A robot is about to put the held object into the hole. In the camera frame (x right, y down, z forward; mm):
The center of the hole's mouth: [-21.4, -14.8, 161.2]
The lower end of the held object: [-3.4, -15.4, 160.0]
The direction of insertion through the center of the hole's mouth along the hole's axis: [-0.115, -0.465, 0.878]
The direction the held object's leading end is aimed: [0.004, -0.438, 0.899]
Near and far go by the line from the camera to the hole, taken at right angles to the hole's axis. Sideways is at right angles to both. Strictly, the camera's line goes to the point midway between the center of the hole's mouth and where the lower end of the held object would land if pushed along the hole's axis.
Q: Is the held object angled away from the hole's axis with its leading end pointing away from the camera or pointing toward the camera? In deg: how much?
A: away, 2°
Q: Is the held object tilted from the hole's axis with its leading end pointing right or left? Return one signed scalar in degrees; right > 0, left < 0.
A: 7
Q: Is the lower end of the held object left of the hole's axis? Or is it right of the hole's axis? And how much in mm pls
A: right, 17.8 mm
